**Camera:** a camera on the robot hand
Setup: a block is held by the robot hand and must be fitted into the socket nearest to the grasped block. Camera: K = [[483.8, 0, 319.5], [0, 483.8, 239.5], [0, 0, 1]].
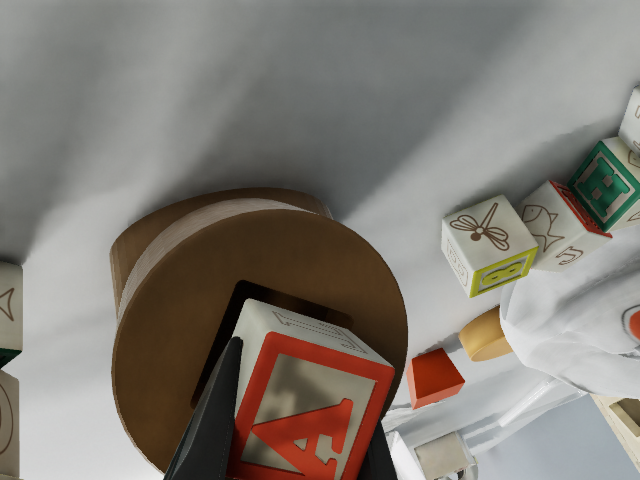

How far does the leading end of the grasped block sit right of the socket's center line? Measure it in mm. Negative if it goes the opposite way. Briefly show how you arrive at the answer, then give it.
Leading end at (279, 367), socket at (276, 360)
Gap along the axis ≈ 4.8 mm
Pushed straight in, it lands at (275, 360)
Its miss has a component of 0.9 px left
Scale that way ≈ 3.63 px/mm
Offset = 0.9 / 3.63 = 0.2 mm
Answer: -0.2
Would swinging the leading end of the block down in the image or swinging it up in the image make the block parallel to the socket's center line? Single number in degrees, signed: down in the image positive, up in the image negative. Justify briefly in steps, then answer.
Leading end at (279, 367)
30 mm back along its center line: (311, 419)
If it were straight, that would be at (318, 427)
The difference has a component of 9.1 px up in the image
At about 4.53 px/mm, that's 9.1 / 4.53 = 2.0 mm
Its tail end leans asin(2.0 / 30) = 4° that way, so its leading end points down in the image
Answer: -4
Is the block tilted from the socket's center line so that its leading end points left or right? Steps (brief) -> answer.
Leading end at (279, 367)
30 mm back along its center line: (311, 419)
If it were straight, that would be at (318, 427)
The difference has a component of 7.1 px left
At about 4.73 px/mm, that's 7.1 / 4.73 = 1.5 mm
Its tail end leans asin(1.5 / 30) = 3° that way, so its leading end points right
Answer: right
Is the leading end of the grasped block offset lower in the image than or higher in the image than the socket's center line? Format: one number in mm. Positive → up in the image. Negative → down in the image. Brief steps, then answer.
Leading end at (279, 367), socket at (276, 360)
Gap along the axis ≈ 4.8 mm
Pushed straight in, it lands at (275, 360)
Its miss has a component of 0.2 px up in the image
Scale that way ≈ 3.48 px/mm
Offset = 0.2 / 3.48 = 0.1 mm
Answer: +0.1
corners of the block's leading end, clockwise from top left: (245, 296), (350, 328), (311, 434), (204, 409)
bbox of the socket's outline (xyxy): [187, 278, 356, 433]
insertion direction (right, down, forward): [-0.34, -0.16, 0.93]
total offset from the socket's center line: 0.2 mm
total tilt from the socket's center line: 5 degrees
